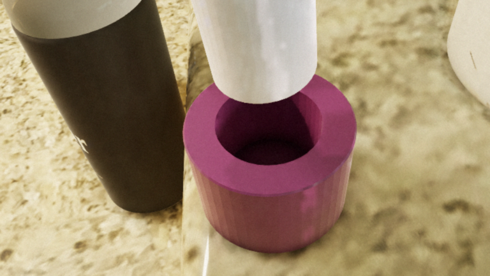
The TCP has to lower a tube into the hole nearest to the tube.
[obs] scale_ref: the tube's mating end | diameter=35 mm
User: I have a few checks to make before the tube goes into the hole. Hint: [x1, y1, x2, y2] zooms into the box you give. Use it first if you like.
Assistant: [170, 0, 390, 220]
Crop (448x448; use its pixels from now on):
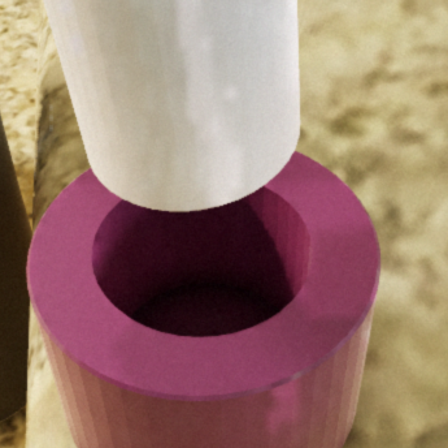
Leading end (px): x=192, y=138
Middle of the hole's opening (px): x=200, y=248
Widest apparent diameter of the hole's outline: 220 px
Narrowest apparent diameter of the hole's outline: 163 px
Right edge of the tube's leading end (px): x=299, y=124
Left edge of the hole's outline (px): x=91, y=255
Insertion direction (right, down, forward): [0.08, 0.64, 0.77]
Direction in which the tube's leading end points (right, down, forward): [0.16, 0.62, 0.77]
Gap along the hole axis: 26.0 mm
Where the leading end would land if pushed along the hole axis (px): x=199, y=246
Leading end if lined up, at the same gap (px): x=194, y=141

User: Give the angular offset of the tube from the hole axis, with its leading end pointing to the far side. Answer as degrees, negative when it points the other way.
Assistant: 0.8

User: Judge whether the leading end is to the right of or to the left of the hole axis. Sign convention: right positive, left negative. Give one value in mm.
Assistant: -0.2
